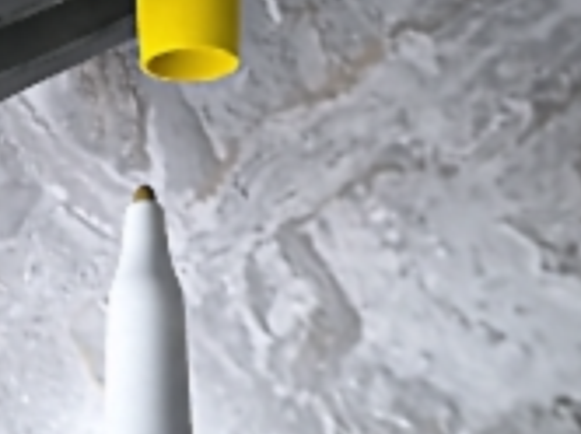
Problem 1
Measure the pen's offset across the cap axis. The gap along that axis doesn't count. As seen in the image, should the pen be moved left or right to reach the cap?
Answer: Right
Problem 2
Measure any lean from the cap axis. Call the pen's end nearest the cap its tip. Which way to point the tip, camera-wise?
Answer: Toward the camera.
